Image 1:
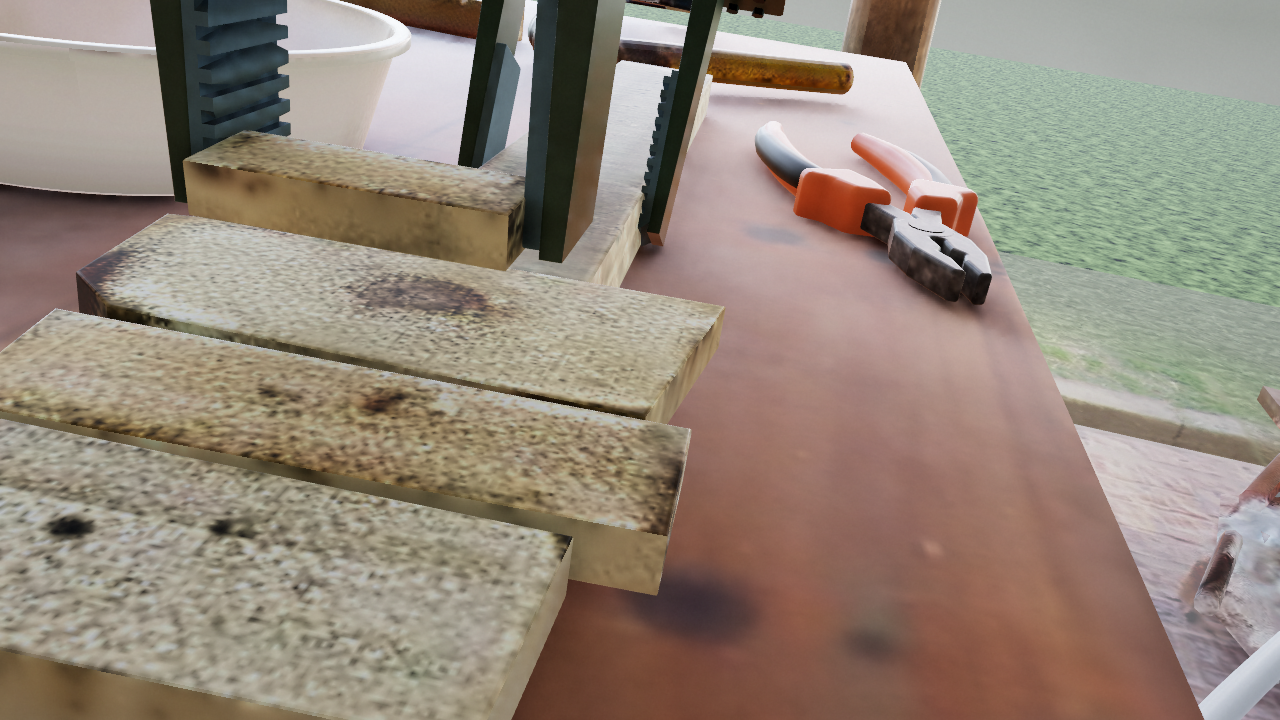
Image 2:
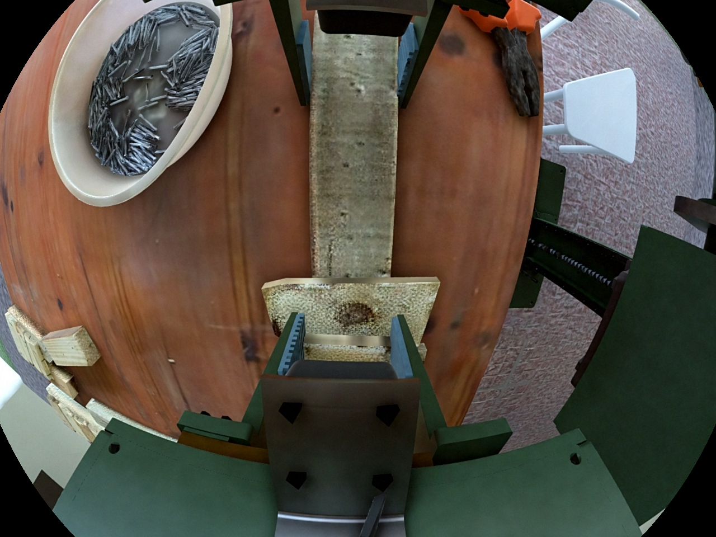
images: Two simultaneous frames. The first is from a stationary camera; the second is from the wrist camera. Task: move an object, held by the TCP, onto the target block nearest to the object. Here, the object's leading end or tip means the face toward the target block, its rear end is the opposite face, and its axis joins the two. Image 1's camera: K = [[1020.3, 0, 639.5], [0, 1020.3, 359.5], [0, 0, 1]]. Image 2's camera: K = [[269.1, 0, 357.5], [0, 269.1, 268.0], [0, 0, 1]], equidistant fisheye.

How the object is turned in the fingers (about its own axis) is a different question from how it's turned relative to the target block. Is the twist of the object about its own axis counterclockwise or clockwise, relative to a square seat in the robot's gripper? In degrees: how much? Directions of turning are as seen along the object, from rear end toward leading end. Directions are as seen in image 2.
Clockwise, 1°
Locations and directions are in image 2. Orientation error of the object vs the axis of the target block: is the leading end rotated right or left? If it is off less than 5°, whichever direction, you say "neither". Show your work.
Leading end at (346, 345)
10 mm back along its center line: (346, 357)
If it were straight, that would be at (346, 356)
The difference has a component of 0.4 px left
At about 1.83 px/mm, that's 0.4 / 1.83 = 0.2 mm
Its rear end leans asin(0.2 / 10) = 1° that way, so its leading end points right
Answer: neither
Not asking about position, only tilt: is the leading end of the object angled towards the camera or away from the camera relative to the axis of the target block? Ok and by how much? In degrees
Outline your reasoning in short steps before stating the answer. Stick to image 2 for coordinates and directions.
Leading end at (346, 345)
10 mm back along its center line: (346, 357)
If it were straight, that would be at (346, 356)
The difference has a component of 1.3 px away from the camera
At about 1.38 px/mm, that's 1.3 / 1.38 = 0.9 mm
Its rear end leans asin(0.9 / 10) = 5° that way, so its leading end points towards the camera
Answer: Towards, 5°
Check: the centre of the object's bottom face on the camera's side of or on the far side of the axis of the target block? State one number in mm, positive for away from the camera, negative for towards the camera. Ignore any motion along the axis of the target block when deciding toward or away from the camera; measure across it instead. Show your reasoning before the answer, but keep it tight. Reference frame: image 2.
Image 2: leading end at (346, 345), target block at (351, 320)
Image 1: leading end at (369, 224), target block at (401, 300)
Let g be the gap along the axis, d the offset away from image 2's camera, and s the offset to the right in image 2
s ≈ -2.9 mm
In image 2 it looks 14.6 mm out along the axis: 0.53 g + 0.85 d + 0.01 s = 14.6
In image 1 it looks 11.3 mm out along the axis: 0.93 g - 0.36 d - 0.12 s = 11.3
Solving: g = 14.9 mm, d = 7.9 mm
Answer: 7.9
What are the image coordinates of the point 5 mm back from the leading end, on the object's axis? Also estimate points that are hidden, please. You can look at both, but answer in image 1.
(368, 193)
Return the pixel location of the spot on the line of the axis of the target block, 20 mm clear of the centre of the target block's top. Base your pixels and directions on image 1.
(406, 183)
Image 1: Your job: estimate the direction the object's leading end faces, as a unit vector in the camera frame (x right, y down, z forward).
[-0.10, 0.87, 0.49]
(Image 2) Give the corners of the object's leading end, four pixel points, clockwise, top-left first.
(303, 332), (391, 335), (387, 356), (305, 353)
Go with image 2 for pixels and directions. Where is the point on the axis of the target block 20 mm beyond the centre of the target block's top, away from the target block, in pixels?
(351, 339)
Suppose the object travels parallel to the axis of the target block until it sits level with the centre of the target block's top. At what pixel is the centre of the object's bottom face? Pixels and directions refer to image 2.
(346, 331)
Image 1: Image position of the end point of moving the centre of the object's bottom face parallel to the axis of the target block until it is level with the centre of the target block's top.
(366, 314)
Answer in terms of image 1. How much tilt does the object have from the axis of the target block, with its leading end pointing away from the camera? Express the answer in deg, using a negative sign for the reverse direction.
5
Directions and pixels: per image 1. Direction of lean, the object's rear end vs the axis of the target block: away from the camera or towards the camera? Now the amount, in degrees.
Towards, 5°
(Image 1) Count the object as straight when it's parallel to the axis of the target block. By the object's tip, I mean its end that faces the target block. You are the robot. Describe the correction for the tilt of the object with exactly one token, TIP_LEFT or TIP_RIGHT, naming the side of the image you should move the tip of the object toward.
TIP_LEFT
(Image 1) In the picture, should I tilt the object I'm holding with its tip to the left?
Yes
